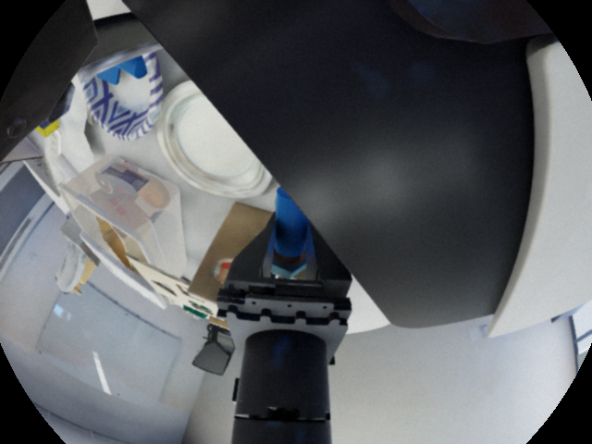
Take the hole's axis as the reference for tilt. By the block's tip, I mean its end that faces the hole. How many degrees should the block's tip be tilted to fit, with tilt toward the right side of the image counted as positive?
-13°
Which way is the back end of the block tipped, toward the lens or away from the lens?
Away from the lens
